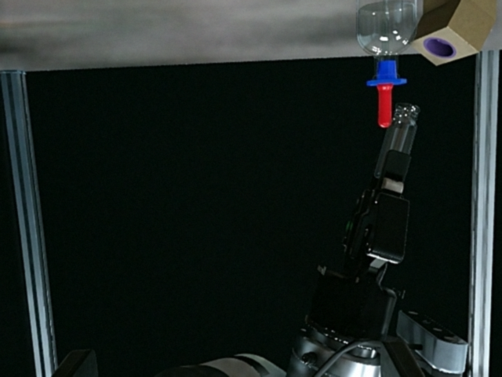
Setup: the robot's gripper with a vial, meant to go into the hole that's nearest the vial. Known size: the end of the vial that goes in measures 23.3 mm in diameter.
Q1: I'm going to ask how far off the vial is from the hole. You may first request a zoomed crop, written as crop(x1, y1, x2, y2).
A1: crop(332, 0, 502, 170)
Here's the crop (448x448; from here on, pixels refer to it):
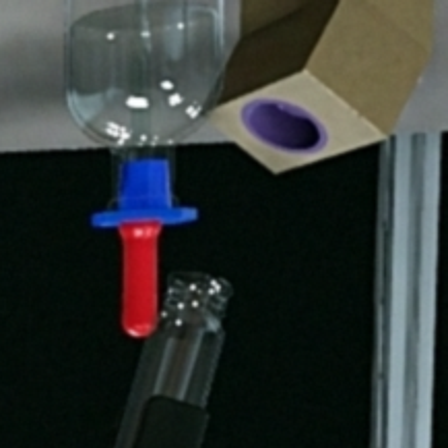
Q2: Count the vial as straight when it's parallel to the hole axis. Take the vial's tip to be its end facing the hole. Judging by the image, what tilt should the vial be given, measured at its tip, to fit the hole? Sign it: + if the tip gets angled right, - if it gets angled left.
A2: 12°
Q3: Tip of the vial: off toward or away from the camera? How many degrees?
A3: Toward, 6°
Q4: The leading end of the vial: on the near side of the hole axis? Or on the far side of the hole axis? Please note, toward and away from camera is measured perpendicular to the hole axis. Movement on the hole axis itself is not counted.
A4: Near side
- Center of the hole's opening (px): (283, 127)
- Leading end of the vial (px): (200, 281)
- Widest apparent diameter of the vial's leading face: 65 px
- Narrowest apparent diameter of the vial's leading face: 18 px
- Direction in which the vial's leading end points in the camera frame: [0.28, -0.96, 0.04]
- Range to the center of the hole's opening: 53.6 cm
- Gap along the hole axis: 72.6 mm
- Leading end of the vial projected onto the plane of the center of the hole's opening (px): (288, 116)
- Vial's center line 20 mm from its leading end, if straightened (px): (175, 327)
